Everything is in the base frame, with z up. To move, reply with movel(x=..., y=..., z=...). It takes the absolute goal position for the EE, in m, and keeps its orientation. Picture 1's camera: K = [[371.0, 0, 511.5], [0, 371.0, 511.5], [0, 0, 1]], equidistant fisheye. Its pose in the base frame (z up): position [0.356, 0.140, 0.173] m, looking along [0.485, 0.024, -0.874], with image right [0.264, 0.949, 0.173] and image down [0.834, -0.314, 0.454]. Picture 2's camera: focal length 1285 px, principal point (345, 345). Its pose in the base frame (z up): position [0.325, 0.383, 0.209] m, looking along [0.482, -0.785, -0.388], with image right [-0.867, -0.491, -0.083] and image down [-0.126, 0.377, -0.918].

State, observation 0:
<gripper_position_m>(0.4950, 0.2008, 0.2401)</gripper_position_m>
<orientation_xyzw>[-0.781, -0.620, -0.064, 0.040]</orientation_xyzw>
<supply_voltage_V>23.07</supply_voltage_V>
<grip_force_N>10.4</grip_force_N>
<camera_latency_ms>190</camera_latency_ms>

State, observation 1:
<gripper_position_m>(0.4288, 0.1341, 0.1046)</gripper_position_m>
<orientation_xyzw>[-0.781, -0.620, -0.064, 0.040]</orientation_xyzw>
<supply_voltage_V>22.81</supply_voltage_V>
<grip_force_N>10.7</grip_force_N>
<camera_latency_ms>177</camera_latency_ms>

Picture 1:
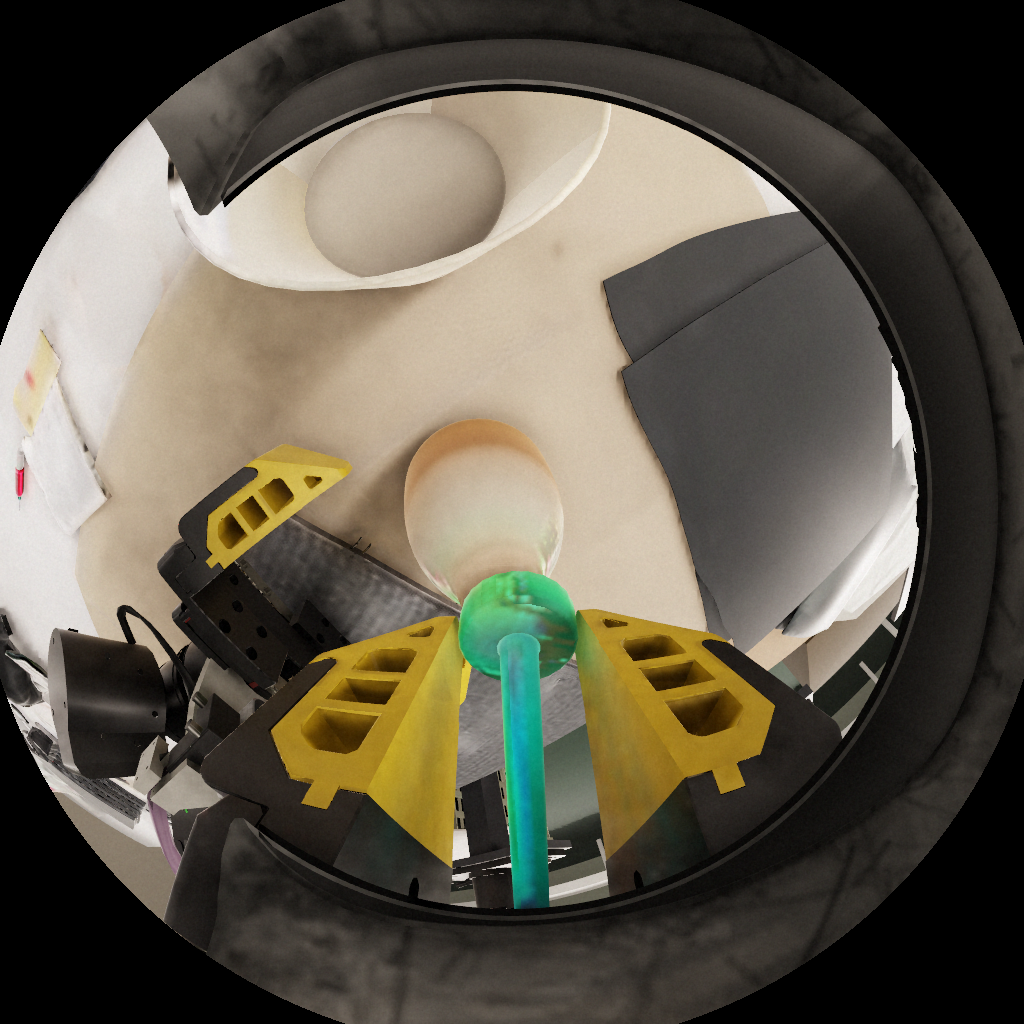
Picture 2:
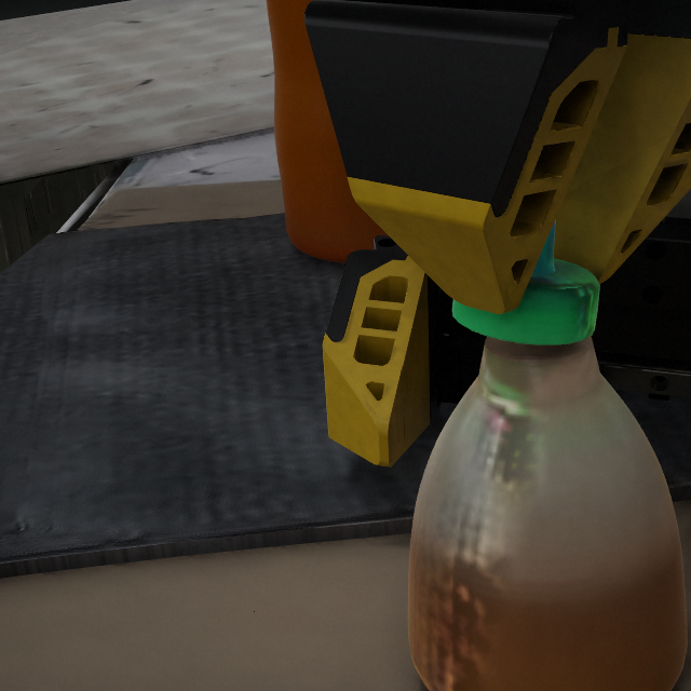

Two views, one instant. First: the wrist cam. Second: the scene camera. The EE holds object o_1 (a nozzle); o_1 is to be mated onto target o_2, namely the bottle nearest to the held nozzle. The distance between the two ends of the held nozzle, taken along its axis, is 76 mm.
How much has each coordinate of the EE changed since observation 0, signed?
(-0.0662, -0.0667, -0.1355)
